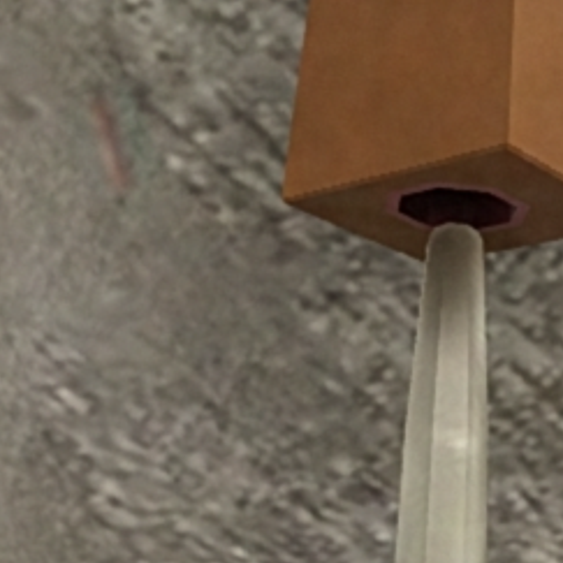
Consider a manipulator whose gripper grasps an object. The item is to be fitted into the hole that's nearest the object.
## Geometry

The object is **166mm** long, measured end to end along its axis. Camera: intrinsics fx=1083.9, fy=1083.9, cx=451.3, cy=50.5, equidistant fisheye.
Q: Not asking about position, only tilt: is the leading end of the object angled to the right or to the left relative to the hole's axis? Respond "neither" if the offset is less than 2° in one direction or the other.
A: neither

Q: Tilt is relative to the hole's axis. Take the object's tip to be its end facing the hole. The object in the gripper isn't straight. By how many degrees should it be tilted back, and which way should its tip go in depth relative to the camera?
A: 10°, tip toward the camera

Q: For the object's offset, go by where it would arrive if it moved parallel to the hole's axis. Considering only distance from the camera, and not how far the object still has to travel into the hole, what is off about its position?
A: It is too far from the camera
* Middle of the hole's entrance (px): (456, 209)
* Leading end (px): (455, 234)
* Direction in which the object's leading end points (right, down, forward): [0.04, -0.78, 0.62]
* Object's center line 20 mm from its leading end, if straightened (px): (445, 383)
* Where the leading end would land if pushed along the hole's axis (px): (456, 222)
